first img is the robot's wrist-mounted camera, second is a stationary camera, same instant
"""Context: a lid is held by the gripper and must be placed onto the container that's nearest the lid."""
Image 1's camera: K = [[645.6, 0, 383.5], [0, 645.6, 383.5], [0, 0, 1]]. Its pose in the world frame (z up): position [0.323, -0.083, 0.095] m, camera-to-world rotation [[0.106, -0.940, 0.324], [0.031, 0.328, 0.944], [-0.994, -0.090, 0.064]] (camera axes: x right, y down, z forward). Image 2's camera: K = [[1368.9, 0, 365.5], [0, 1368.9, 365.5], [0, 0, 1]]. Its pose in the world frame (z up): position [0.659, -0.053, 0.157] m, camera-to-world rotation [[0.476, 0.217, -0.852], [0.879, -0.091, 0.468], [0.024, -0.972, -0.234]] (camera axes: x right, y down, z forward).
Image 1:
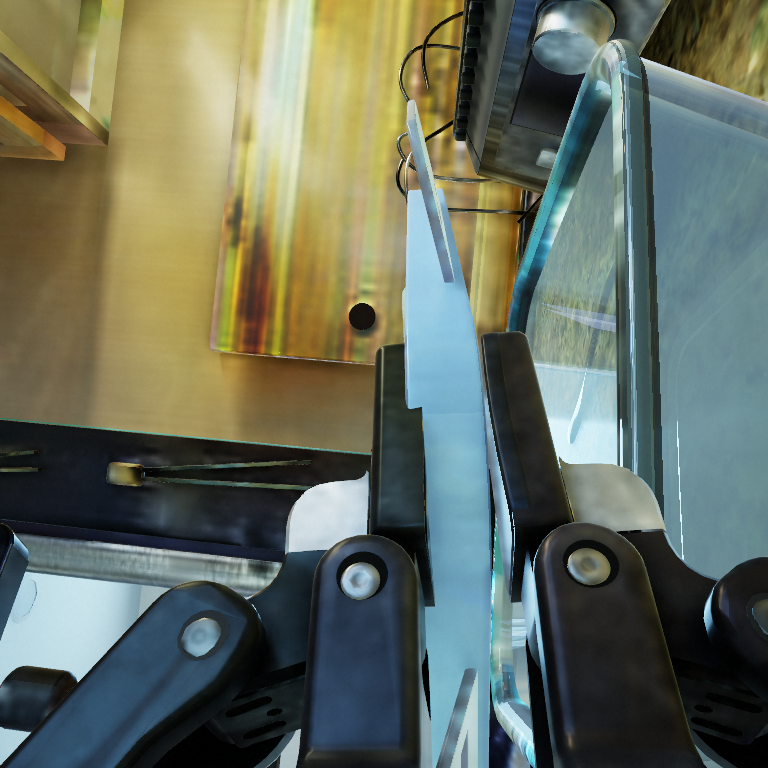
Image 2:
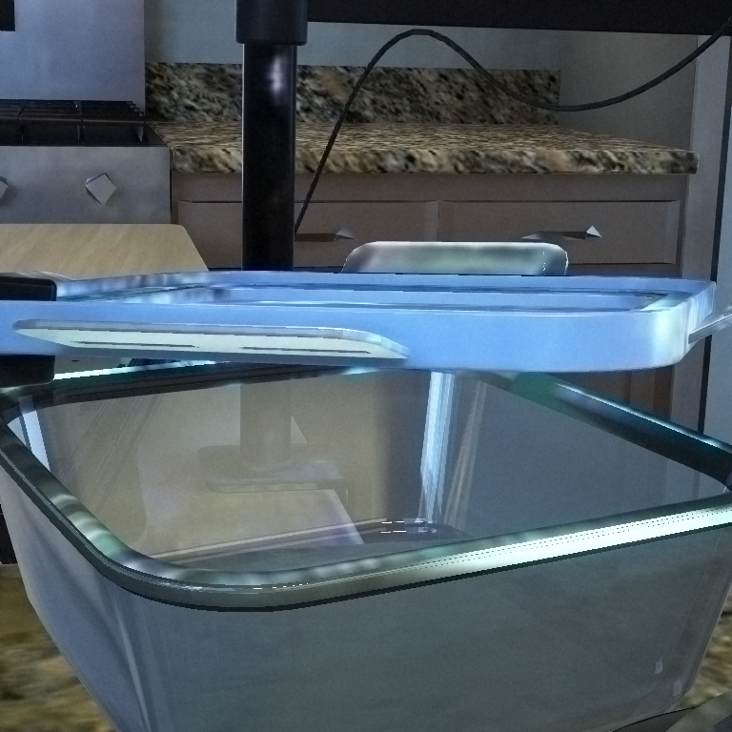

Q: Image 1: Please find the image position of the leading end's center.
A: (458, 508)
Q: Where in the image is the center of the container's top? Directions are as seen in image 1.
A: (533, 438)
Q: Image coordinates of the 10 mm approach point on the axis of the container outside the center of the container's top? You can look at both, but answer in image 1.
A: (498, 435)
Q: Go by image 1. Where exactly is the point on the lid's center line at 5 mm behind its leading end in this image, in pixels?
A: (441, 509)
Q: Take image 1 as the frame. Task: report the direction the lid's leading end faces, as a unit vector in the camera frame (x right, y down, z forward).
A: [1.00, -0.04, -0.06]
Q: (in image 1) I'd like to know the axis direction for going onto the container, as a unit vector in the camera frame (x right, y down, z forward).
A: [0.99, 0.09, -0.06]
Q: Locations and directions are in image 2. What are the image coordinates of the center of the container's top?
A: (348, 427)
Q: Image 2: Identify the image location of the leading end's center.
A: (361, 330)
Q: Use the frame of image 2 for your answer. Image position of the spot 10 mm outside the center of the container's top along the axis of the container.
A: (349, 387)
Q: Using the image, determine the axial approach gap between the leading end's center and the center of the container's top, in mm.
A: 19.3 mm
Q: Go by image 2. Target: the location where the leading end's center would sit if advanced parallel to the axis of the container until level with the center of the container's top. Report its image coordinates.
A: (359, 401)
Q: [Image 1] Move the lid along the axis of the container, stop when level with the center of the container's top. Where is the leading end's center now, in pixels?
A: (522, 515)
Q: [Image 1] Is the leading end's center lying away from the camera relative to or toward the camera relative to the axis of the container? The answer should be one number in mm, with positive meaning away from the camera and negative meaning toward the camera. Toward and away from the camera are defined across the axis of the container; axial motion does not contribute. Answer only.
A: 9.4
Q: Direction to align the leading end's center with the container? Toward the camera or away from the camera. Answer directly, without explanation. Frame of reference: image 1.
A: toward
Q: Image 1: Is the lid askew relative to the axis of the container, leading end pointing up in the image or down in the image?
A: up
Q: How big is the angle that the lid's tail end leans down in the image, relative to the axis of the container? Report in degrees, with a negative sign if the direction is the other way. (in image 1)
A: 7
